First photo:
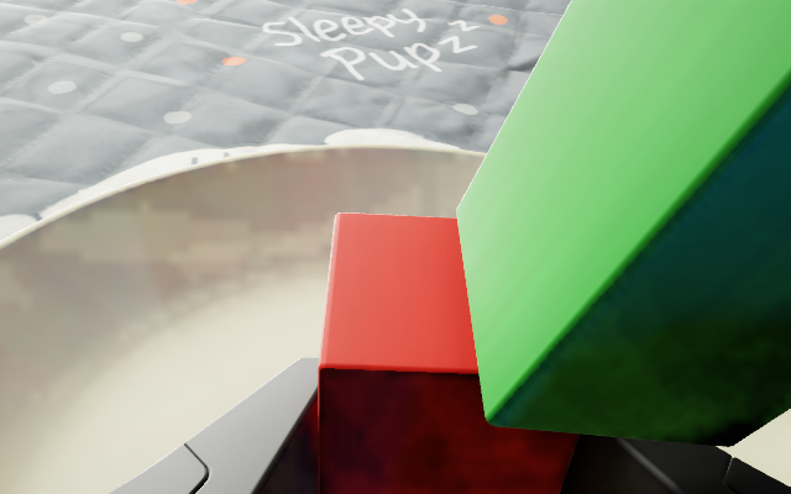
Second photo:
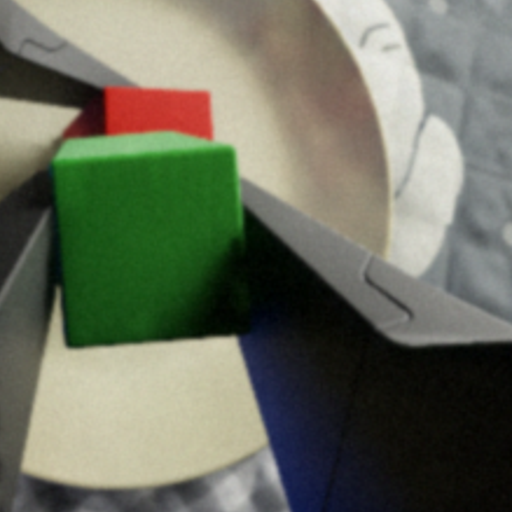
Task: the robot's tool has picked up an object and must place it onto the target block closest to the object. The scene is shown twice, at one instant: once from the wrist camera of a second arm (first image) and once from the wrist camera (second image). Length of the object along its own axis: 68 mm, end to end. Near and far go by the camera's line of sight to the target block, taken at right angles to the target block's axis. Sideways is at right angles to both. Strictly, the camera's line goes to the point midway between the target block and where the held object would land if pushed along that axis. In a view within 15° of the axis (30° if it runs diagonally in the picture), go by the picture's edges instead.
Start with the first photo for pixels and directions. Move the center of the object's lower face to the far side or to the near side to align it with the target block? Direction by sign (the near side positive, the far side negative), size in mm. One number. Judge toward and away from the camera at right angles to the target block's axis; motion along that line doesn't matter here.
-9.2
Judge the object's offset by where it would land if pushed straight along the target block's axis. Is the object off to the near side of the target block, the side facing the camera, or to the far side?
near
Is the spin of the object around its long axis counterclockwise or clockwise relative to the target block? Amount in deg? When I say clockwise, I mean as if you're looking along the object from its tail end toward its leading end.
Counterclockwise, 5 degrees
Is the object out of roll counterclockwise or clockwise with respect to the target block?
Counterclockwise
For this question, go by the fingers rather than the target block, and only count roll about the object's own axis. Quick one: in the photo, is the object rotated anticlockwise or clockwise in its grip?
It's rotated anticlockwise in its grip.
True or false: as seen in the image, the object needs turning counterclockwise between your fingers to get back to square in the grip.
False
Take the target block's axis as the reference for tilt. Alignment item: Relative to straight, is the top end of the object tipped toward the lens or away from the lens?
The top end is tipped 9° toward the lens.
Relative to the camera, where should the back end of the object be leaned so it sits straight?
Away from the camera
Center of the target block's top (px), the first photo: [450, 282]
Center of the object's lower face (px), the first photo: [584, 322]
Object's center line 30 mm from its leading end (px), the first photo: [763, 124]
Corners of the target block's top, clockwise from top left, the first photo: [334, 206], [551, 217], [601, 380], [316, 368]
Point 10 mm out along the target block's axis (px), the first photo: [460, 219]
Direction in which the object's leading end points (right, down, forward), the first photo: [-0.30, 0.61, 0.73]
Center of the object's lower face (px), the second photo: [122, 189]
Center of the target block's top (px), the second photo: [161, 143]
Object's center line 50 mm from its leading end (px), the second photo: [139, 226]
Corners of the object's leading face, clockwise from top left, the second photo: [63, 139], [172, 130], [181, 239], [73, 248]
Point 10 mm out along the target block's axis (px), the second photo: [174, 136]
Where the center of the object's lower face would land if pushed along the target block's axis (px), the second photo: [116, 192]
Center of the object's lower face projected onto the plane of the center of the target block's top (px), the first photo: [572, 361]
